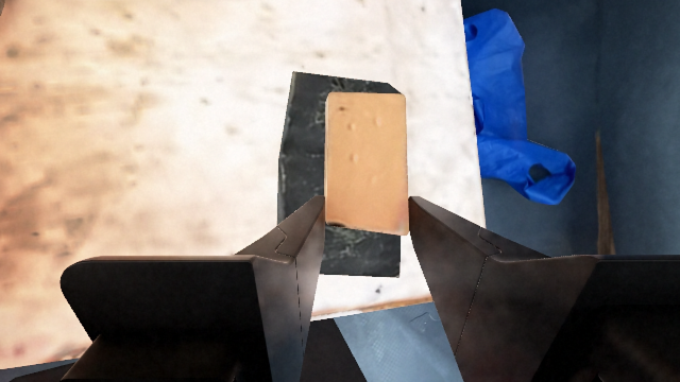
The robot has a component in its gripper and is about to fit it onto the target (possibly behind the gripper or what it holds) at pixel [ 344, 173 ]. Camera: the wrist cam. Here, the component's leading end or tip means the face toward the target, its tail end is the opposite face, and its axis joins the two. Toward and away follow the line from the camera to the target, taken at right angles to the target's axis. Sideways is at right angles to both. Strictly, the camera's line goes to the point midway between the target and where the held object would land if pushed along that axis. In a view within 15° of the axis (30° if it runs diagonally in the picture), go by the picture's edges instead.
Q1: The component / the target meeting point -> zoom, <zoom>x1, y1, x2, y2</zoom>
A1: <zoom>170, 0, 530, 360</zoom>
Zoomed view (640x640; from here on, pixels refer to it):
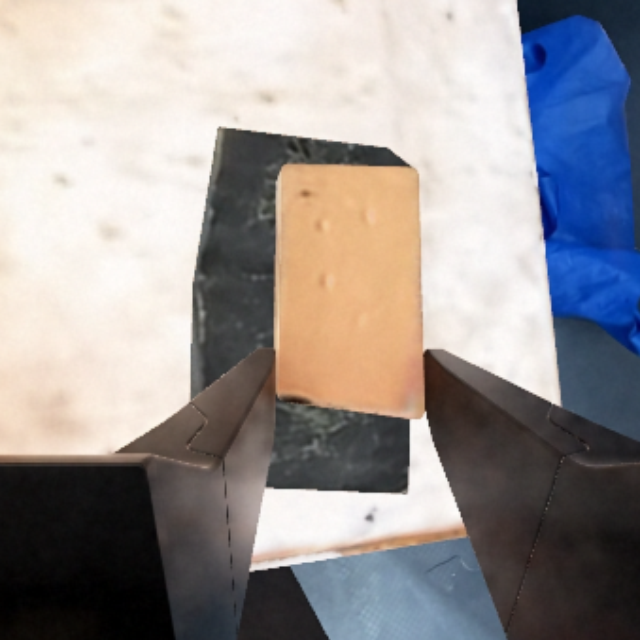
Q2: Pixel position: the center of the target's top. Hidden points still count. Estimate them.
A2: (309, 309)
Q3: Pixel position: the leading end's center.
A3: (340, 288)
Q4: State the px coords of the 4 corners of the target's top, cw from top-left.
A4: (203, 115), (419, 152), (411, 493), (178, 496)
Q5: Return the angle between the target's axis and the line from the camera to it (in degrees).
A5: 16
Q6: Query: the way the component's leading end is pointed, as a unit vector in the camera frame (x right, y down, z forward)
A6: [-0.06, 0.16, 0.99]
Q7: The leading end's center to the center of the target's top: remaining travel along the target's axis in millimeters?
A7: 19.7 mm
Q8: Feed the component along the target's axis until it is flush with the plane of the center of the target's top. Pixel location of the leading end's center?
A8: (319, 300)
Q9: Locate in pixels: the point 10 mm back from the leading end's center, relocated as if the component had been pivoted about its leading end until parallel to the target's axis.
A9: (353, 281)
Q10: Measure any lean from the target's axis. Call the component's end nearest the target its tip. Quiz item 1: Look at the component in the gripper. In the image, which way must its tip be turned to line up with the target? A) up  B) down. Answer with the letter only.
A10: A
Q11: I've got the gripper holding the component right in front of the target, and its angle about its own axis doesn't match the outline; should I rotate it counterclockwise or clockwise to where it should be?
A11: Rotate it 2° clockwise.
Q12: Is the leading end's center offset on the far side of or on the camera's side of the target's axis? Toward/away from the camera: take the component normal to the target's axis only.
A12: Far side
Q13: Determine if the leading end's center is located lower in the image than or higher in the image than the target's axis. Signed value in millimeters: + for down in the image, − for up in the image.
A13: -0.9
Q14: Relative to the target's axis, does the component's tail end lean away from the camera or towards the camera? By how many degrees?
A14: 6° towards
